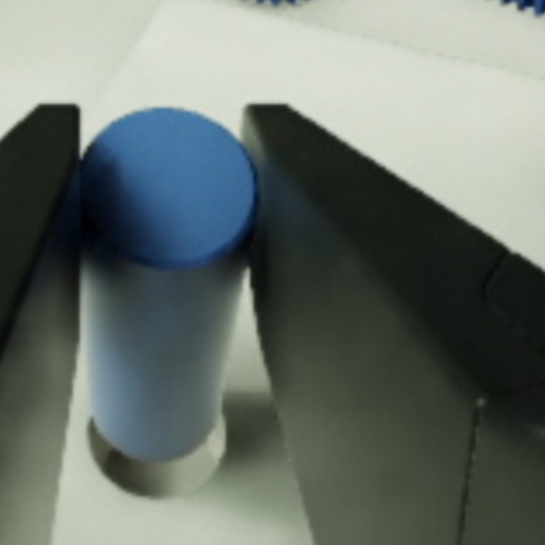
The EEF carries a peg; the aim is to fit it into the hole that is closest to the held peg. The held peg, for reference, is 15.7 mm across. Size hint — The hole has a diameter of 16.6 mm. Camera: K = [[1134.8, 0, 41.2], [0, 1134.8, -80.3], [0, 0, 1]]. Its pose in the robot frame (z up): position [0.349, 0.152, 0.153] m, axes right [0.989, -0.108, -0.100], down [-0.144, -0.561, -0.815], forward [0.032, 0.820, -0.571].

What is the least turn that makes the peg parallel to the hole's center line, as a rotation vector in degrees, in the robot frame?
[-12, -2, 0]
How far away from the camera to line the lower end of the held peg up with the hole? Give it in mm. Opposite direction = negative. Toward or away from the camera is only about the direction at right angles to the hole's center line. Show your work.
Bottom at (153, 393), hole at (156, 430)
Gap along the axis ≈ 10.4 mm
Pushed straight in, it lands at (157, 442)
Its miss has a component of 11.7 px closer to the camera
Scale that way ≈ 7.69 px/mm
Offset = 11.7 / 7.69 = 1.5 mm
=> 1.5
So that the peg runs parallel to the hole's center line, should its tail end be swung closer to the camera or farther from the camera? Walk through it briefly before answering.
If it were straight, the peg would be seen about 32° from end-on
It's seen about 20° from end-on
Its tail end leans 32 - 20 = 12° closer to the camera, so its bottom points farther from the camera
=> Farther
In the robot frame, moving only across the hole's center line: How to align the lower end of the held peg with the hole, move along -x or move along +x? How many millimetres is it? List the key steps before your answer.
Move right ≈ 0.0 mm, along [0.99, -0.12, 0.00]
Move farther from the camera ≈ 1.5 mm, along [0.12, 0.99, 0.00]
x: 0.0 × 0.99 + 1.5 × 0.12 = 0.2 mm
=> 0.2 mm +x
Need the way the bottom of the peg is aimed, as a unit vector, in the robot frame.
[-0.03, 0.22, -0.98]
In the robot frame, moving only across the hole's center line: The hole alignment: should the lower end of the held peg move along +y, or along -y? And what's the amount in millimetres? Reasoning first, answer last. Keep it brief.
Move right ≈ 0.0 mm, along [0.99, -0.12, 0.00]
Move farther from the camera ≈ 1.5 mm, along [0.12, 0.99, 0.00]
y: 0.0 × -0.12 + 1.5 × 0.99 = 1.5 mm
=> 1.5 mm +y
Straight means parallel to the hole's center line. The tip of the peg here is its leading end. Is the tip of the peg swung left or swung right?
It's swung left.
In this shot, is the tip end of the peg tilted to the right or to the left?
It's tilted to the left.
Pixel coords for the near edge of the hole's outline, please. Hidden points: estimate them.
(161, 497)
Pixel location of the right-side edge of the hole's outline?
(224, 427)
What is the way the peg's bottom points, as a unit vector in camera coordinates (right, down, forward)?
[0.05, 0.68, 0.73]
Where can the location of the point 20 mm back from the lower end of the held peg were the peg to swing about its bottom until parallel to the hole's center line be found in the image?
(145, 286)
